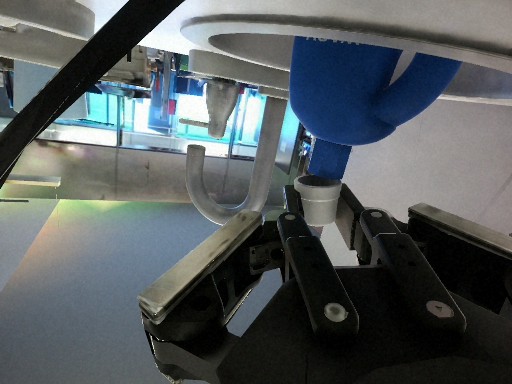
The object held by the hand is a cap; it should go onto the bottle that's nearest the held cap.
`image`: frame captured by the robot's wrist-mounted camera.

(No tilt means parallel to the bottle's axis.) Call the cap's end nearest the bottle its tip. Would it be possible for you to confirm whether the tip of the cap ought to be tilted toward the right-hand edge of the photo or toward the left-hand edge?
It ought to be tilted toward the right-hand edge.

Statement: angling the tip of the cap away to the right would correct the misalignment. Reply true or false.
true

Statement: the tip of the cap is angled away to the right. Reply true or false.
false

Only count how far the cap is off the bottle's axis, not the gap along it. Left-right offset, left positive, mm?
2.6 mm

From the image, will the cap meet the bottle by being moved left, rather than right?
No

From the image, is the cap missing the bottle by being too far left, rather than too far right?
Yes
